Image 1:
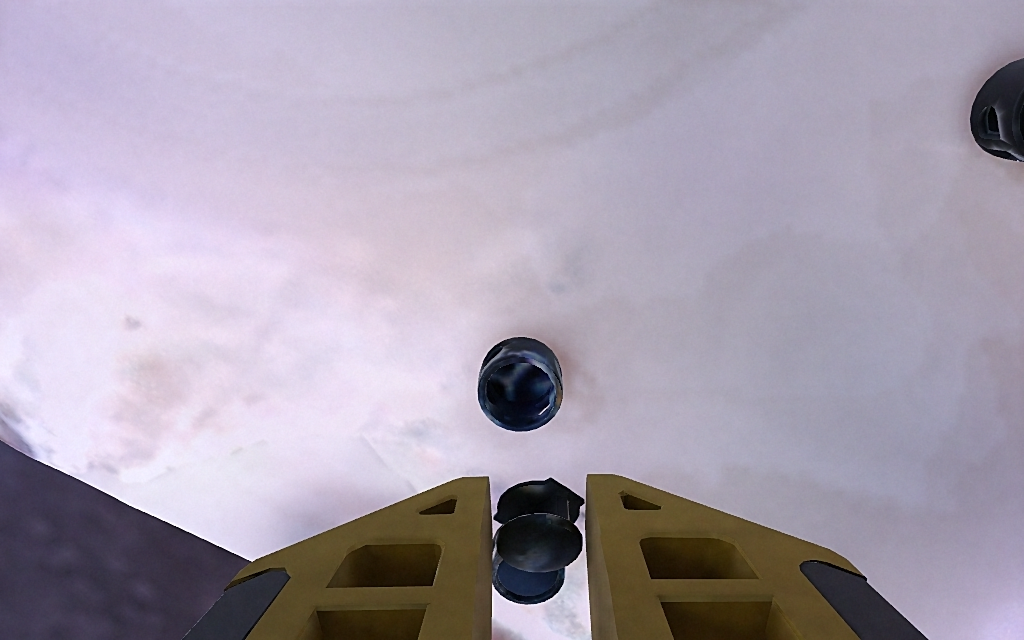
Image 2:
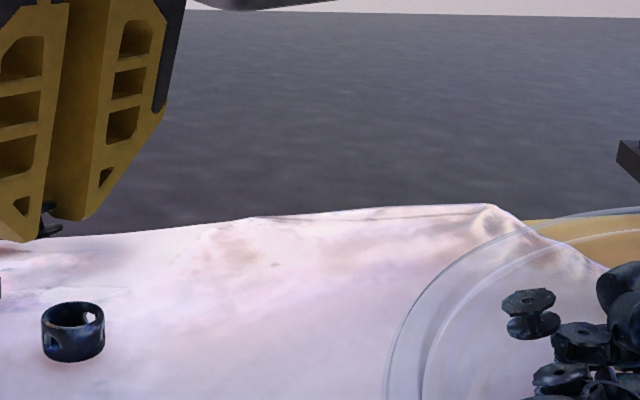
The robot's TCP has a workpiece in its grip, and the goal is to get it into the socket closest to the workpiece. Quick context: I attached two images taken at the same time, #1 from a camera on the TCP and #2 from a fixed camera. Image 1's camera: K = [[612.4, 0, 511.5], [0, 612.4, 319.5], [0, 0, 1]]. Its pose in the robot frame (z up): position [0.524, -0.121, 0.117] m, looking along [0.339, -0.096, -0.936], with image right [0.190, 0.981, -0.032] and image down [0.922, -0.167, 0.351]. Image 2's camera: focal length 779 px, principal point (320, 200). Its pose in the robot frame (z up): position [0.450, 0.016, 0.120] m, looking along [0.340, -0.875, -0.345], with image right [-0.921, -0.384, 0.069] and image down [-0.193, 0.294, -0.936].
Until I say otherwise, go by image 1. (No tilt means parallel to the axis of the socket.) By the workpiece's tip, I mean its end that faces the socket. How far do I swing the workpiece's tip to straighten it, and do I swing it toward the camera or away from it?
15°, away from the camera

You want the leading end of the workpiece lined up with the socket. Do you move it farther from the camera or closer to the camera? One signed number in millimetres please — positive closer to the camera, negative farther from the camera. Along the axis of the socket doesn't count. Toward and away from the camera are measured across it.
8.2

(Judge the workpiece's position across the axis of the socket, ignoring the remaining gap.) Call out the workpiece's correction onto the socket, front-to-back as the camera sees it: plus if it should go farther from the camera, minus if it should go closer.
-8.2 mm
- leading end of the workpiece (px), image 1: (538, 506)
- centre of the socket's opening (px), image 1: (520, 395)
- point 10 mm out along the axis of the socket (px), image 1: (518, 422)
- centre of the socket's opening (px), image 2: (72, 314)
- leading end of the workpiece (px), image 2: (37, 234)
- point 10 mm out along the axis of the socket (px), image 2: (71, 280)
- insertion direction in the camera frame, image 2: [-0.07, 0.94, 0.35]
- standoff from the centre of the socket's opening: 21.9 mm
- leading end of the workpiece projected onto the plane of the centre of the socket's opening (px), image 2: (42, 309)
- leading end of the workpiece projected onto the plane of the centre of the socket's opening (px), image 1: (537, 434)
